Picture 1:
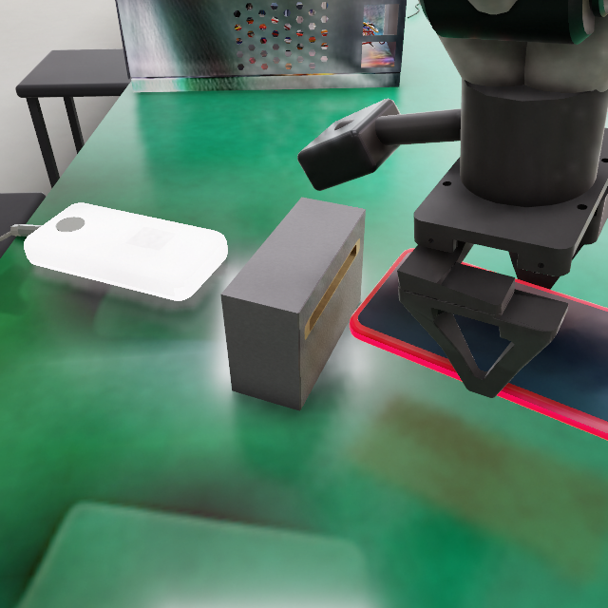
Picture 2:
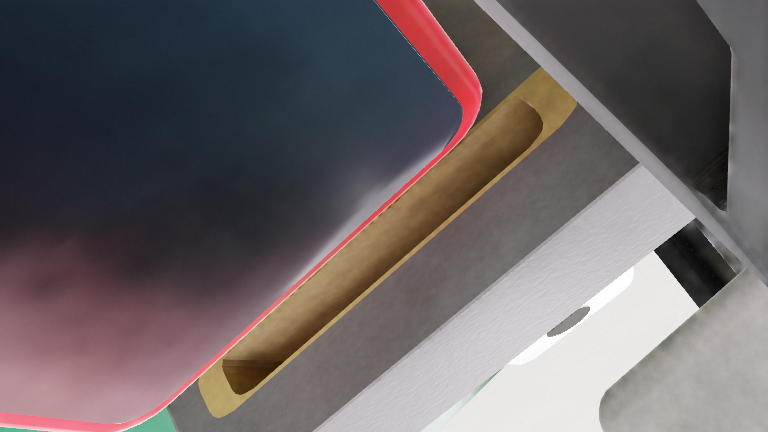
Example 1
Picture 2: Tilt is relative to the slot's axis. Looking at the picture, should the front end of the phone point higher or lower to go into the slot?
higher
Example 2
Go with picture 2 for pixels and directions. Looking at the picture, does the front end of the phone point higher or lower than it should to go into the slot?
lower
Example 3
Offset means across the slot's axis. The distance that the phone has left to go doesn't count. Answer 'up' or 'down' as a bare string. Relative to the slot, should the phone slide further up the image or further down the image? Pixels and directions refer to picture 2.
up
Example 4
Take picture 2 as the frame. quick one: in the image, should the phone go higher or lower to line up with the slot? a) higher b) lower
a
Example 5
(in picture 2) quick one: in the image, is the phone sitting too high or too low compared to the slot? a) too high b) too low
b
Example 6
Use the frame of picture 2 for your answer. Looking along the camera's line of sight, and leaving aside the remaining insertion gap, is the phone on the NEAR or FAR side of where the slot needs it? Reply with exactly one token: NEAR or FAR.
NEAR
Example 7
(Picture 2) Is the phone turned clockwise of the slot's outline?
No.
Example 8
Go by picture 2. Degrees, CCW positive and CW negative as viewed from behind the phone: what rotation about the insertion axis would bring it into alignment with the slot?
-5.5°
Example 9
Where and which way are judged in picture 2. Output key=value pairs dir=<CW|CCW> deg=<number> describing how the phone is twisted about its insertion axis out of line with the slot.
dir=CCW deg=5.5
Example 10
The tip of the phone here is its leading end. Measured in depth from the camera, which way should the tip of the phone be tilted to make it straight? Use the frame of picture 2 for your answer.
Toward the camera
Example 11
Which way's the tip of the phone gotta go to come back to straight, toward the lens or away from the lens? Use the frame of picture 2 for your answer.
Toward
